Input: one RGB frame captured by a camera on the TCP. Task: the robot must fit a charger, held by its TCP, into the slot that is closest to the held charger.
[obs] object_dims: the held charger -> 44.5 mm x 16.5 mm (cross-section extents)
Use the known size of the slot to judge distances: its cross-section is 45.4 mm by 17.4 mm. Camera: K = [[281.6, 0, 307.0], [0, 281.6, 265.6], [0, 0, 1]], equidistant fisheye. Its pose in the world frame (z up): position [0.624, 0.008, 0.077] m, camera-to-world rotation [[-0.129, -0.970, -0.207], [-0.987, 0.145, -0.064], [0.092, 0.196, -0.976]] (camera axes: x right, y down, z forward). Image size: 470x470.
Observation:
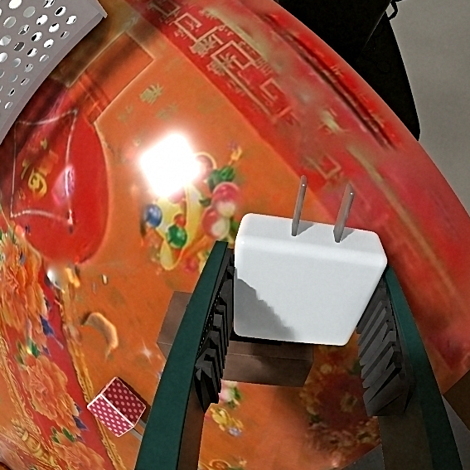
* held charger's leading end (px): (291, 327)
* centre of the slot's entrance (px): (233, 322)
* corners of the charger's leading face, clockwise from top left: (239, 306), (341, 317), (345, 347), (234, 337)
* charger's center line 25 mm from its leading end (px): (302, 283)
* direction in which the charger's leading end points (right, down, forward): [-0.19, 0.75, 0.64]
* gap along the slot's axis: 8 mm
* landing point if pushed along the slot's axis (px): (289, 337)

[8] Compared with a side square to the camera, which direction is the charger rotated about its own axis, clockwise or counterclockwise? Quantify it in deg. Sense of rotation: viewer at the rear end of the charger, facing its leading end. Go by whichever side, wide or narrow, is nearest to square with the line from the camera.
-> counterclockwise, 11°

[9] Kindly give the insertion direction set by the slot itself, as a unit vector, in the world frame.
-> [-0.80, 0.21, -0.56]

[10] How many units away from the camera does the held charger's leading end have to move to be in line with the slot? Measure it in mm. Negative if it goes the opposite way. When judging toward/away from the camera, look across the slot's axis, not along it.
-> 6

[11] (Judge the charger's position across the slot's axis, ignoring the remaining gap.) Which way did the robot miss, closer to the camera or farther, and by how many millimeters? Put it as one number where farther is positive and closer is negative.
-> -6 mm

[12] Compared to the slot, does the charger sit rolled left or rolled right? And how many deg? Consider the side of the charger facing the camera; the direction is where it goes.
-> right, 1°

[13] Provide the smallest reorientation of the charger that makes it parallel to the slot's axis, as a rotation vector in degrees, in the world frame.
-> [-2, -4, 2]

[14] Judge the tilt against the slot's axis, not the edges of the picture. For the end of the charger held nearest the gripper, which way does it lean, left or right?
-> right

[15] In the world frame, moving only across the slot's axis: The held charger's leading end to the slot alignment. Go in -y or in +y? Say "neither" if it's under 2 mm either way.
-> +y

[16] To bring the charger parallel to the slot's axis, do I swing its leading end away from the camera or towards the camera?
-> away

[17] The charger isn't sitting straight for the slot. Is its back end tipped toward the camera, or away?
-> Away
